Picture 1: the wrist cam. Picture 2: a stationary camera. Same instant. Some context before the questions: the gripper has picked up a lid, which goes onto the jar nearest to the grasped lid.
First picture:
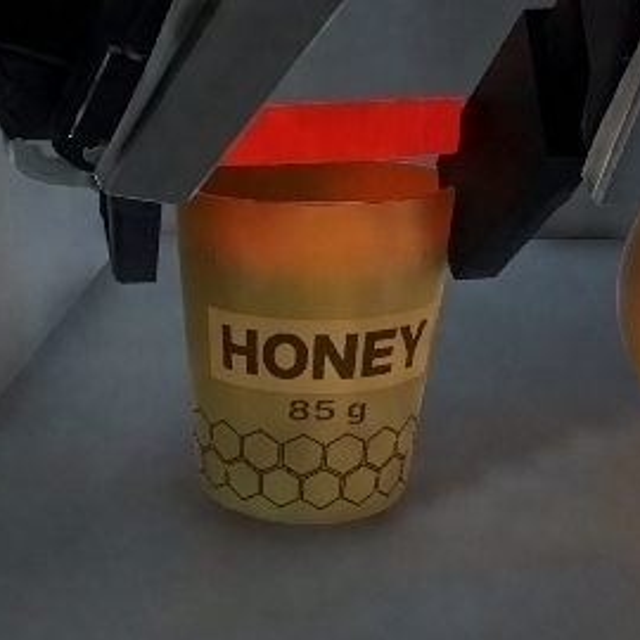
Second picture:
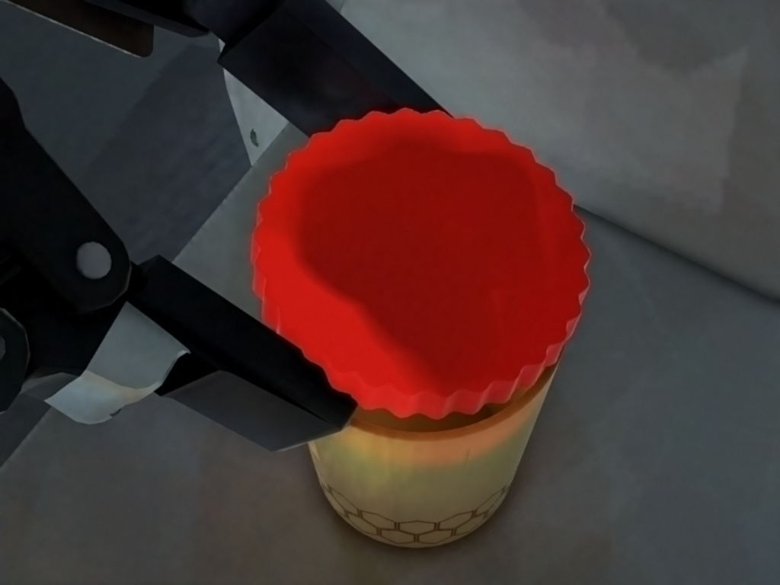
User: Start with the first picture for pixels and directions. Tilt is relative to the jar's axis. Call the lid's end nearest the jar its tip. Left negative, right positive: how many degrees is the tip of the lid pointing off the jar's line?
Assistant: 2°
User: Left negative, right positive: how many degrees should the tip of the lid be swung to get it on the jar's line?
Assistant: -2°
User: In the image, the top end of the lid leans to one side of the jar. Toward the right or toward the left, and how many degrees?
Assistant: Toward the left, 2°
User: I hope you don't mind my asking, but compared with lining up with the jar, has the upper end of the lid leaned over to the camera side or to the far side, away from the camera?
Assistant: Far side
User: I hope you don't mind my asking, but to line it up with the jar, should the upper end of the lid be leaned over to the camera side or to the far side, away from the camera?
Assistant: Camera side
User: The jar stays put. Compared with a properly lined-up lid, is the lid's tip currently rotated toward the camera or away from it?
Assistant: The tip is rotated 6° toward the camera.
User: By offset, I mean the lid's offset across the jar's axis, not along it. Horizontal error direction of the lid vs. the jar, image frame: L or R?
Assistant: L
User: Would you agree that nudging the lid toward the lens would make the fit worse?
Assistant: Yes
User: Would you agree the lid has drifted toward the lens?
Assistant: Yes
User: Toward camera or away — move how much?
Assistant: 2.6 mm away from the camera.
